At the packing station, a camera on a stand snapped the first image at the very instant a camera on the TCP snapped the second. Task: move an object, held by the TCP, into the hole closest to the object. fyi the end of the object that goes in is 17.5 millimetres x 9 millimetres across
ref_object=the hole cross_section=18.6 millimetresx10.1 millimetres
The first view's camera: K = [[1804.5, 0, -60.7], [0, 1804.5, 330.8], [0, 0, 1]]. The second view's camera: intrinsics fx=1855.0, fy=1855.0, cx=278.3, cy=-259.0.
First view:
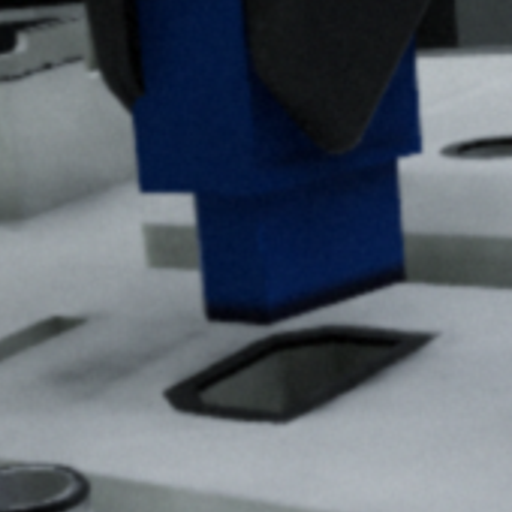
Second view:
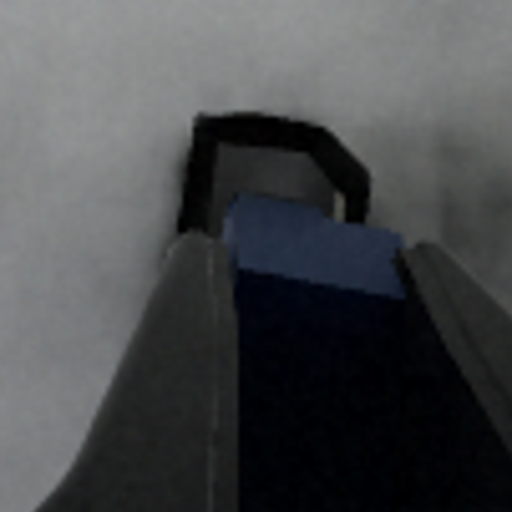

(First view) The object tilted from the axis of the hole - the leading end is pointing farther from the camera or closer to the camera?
closer

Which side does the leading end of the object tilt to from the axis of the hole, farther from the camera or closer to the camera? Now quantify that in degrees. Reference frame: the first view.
closer, 4°

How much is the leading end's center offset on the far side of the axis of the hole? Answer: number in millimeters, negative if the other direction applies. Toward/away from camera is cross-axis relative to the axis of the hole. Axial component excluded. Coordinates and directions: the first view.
2

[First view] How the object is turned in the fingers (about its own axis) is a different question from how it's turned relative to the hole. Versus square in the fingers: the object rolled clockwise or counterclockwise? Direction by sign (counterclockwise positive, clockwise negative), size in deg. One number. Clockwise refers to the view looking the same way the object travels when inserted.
-8
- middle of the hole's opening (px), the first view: [289, 369]
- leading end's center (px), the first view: [293, 299]
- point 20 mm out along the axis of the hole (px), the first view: [263, 119]
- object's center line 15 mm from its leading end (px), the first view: [277, 110]
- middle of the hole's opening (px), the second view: [270, 275]
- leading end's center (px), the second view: [274, 319]
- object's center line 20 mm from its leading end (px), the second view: [295, 428]
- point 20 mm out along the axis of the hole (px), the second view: [284, 348]
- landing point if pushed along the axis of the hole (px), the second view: [271, 302]
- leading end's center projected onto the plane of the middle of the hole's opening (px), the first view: [299, 361]

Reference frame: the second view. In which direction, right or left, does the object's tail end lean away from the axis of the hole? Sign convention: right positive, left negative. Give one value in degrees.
1
